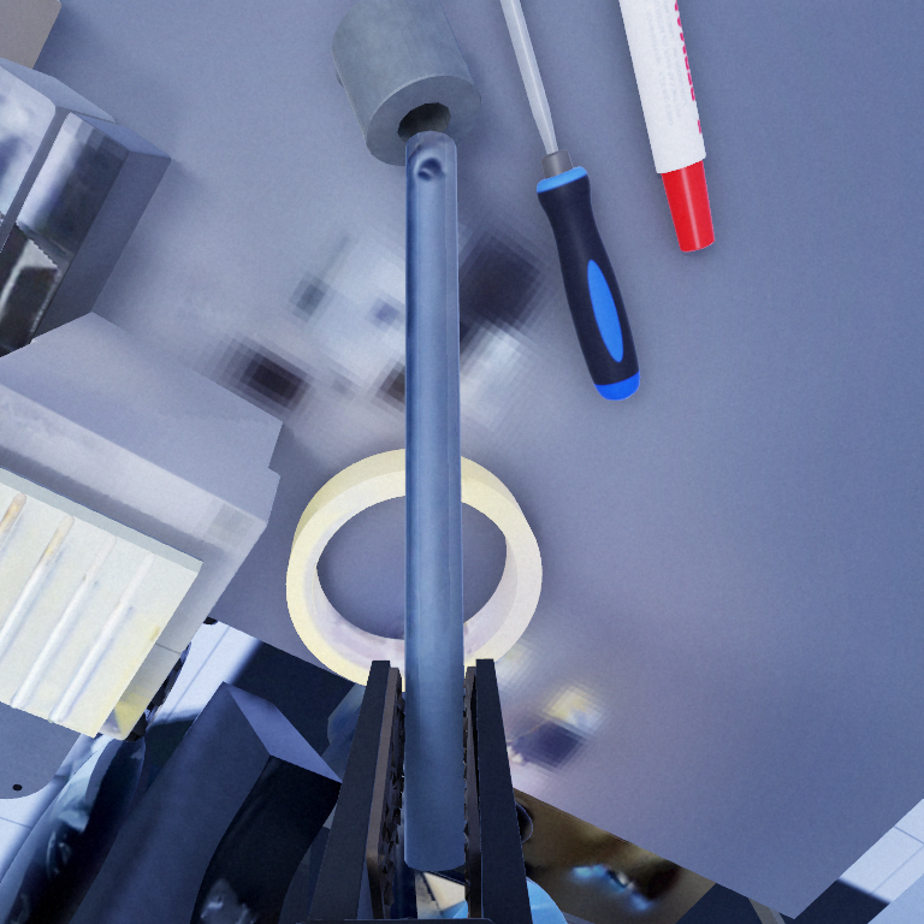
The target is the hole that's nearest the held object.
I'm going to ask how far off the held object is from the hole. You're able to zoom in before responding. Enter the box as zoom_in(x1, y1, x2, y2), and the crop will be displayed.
zoom_in(290, 30, 530, 270)
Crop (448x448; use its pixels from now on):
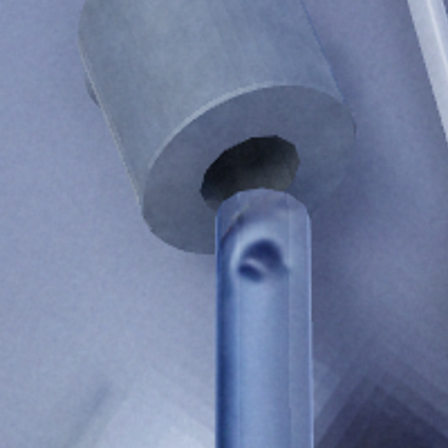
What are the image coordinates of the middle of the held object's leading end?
(262, 220)
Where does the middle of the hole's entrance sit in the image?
(250, 176)
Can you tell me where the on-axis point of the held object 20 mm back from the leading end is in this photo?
(263, 342)
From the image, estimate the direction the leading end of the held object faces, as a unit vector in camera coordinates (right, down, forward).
[-0.01, -0.98, 0.19]
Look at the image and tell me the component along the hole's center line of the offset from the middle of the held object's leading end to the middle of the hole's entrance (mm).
6.9
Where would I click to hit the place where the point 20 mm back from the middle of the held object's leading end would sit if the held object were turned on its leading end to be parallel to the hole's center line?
(310, 335)
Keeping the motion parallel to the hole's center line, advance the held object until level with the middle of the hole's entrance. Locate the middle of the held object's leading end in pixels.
(246, 181)
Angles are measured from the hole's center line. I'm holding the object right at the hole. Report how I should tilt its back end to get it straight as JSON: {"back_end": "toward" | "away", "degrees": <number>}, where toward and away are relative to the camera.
{"back_end": "away", "degrees": 4.7}
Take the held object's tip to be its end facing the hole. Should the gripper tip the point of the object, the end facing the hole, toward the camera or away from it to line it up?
Toward the camera
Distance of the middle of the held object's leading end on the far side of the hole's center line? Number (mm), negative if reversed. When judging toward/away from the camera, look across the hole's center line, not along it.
+0.6
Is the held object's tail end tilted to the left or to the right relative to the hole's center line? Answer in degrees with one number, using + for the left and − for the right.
+19.4
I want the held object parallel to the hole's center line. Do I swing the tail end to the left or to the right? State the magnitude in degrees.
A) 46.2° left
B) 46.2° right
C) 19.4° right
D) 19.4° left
C
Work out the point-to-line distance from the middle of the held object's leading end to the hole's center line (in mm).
1.0
